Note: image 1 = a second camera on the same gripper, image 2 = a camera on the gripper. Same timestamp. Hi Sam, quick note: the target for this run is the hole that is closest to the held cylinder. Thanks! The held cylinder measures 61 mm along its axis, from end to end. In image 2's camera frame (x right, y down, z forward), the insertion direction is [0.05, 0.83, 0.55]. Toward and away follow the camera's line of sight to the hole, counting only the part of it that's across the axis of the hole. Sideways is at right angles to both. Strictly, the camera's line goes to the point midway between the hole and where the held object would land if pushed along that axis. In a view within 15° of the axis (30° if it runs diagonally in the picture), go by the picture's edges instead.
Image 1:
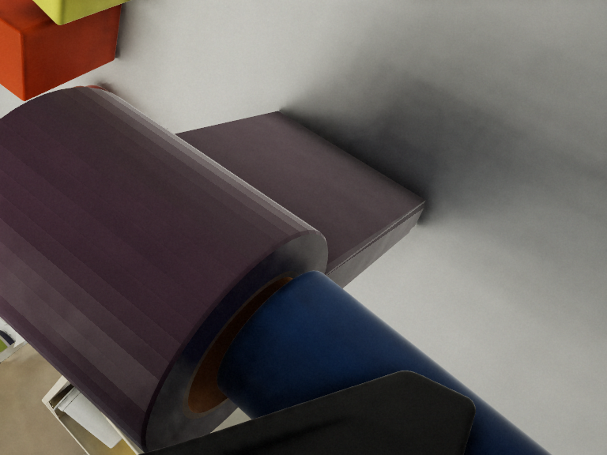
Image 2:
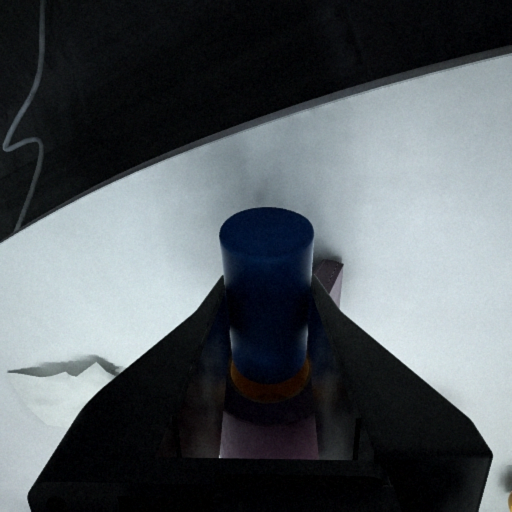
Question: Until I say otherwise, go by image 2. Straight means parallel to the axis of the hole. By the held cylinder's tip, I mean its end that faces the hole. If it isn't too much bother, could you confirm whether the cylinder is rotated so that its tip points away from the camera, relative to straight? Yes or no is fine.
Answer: Yes

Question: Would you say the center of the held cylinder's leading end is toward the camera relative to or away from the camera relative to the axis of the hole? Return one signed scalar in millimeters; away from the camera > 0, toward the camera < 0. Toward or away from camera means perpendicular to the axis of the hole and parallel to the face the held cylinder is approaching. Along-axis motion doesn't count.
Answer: 5.5

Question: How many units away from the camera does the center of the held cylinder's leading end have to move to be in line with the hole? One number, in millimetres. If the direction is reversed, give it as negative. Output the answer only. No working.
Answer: -5.5

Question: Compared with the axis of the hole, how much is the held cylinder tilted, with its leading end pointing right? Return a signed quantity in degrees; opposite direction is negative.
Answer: -1
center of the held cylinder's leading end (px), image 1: (270,328)
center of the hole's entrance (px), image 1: (247,346)
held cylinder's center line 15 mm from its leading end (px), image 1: (329,380)
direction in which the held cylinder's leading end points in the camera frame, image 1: [-0.74, -0.58, 0.35]
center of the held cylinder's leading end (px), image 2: (269,354)
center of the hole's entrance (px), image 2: (269,366)
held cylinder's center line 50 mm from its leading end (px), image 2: (267,256)
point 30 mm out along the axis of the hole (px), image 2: (267,309)
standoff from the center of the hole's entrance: 1.1 mm
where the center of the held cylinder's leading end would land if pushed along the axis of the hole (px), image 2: (269,356)
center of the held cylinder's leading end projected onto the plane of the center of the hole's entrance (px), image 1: (266,325)

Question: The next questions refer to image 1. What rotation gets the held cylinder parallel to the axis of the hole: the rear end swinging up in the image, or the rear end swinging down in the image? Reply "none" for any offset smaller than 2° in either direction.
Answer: up
